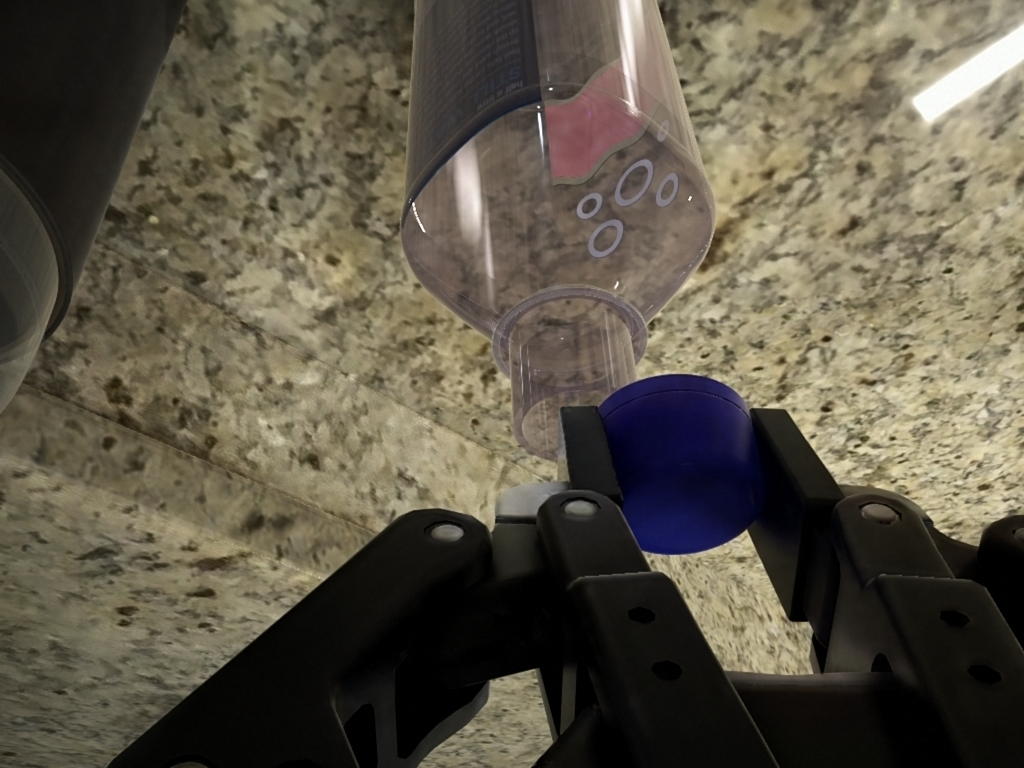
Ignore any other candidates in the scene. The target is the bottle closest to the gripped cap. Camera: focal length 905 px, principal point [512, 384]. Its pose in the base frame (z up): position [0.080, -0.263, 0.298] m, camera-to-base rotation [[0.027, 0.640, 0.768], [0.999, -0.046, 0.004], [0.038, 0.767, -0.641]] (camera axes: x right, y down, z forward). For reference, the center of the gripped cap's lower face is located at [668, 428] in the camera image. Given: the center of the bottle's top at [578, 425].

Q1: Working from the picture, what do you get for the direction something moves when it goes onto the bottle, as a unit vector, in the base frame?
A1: [0.00, 0.00, -1.00]

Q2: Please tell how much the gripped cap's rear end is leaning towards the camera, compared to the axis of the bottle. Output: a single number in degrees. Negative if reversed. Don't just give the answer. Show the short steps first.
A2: Leading end at [668, 428]
10 mm back along its center line: [675, 471]
If it were straight, that would be at [676, 473]
The difference has a component of 2.3 px nearer to the camera
At about 3.09 px/mm, that's 2.3 / 3.09 = 0.7 mm
Its rear end leans asin(0.7 / 10) = 4° that way, so its leading end points further from the camera
So: +4

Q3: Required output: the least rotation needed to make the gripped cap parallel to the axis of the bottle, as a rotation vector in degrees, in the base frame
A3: [-2, 4, 0]

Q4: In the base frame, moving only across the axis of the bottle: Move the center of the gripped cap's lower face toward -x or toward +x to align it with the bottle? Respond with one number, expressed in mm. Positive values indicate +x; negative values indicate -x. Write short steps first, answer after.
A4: Move to the right ≈ -16.7 mm, along [-0.15, 0.99, 0.00]
Move further from the camera ≈ 0.7 mm, along [0.99, 0.15, 0.00]
x: -16.7 × -0.15 + 0.7 × 0.99 = 3.2 mm
So: +3.2

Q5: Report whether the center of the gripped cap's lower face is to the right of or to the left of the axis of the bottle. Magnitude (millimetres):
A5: 16.7 mm right

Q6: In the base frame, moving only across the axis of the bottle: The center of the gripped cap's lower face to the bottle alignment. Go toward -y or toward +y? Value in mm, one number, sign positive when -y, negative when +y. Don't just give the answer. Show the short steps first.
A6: Move to the right ≈ -16.7 mm, along [-0.15, 0.99, 0.00]
Move further from the camera ≈ 0.7 mm, along [0.99, 0.15, 0.00]
y: -16.7 × 0.99 + 0.7 × 0.15 = -16.4 mm
So: +16.4

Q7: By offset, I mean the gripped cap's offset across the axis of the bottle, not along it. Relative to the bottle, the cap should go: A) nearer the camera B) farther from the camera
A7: B

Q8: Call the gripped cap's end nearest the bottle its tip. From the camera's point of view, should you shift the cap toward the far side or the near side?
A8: The far side
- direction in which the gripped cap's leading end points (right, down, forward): [0.00, -0.72, 0.69]
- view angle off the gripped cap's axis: 50 deg
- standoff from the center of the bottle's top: 4.2 mm
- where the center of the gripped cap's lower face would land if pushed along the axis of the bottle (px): [665, 410]
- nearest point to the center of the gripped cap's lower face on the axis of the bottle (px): [580, 443]
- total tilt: 5 deg
